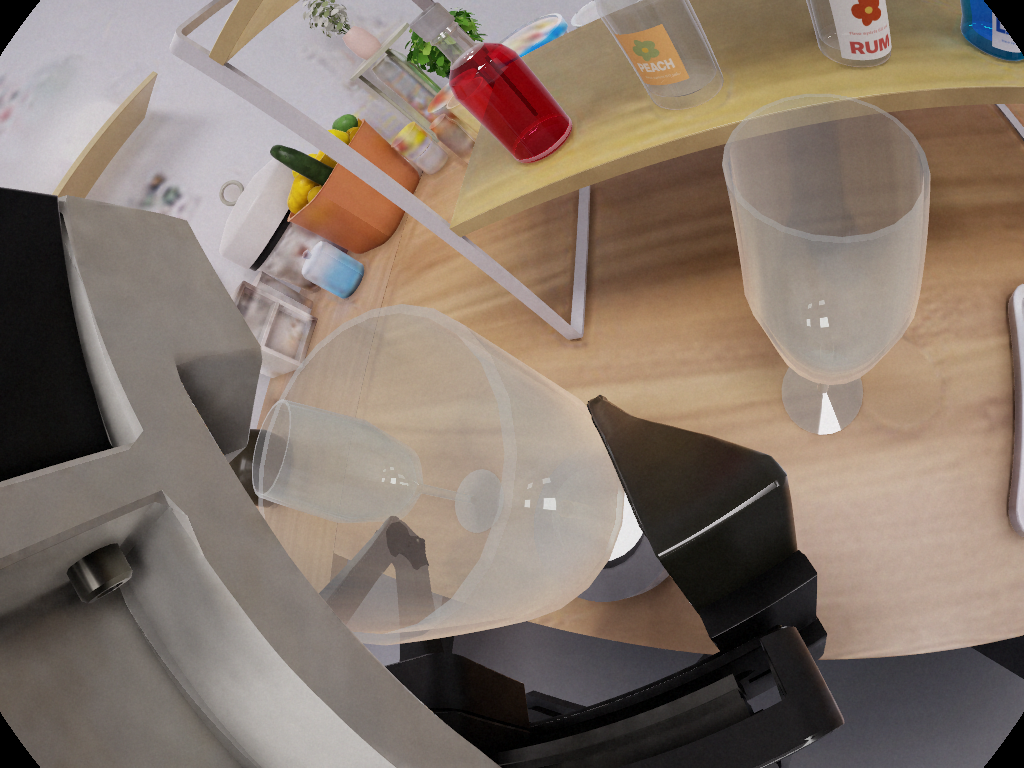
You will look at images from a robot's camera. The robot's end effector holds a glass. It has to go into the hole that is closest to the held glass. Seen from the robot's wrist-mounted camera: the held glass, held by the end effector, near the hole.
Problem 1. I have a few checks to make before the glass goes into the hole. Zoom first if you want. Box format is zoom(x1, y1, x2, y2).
zoom(120, 238, 650, 768)
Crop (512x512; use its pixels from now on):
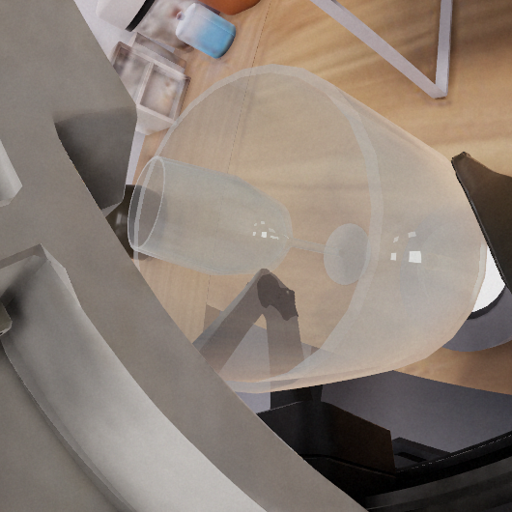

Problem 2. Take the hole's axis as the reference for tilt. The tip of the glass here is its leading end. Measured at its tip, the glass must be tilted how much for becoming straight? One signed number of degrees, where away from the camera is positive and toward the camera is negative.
-13.6°

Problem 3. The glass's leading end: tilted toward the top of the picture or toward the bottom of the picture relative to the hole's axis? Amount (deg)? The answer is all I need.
up, 0.8°

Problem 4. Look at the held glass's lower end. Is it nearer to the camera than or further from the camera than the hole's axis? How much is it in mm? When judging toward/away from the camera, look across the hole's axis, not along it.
nearer, 10.4 mm

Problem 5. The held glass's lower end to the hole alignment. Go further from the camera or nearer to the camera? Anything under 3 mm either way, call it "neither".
further

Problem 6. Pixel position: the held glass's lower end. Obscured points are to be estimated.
(462, 266)

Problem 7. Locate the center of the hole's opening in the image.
(464, 273)

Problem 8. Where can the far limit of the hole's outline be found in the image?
(425, 266)

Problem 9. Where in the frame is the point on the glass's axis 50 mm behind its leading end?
(441, 263)

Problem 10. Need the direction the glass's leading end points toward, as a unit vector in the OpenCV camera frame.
[0.40, 0.32, 0.86]

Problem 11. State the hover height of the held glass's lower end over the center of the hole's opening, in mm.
27.6 mm

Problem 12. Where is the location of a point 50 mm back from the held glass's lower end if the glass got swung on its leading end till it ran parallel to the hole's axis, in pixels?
(421, 258)

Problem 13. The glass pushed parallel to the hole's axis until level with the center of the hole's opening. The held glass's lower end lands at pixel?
(479, 269)

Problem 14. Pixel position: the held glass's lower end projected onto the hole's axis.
(446, 271)
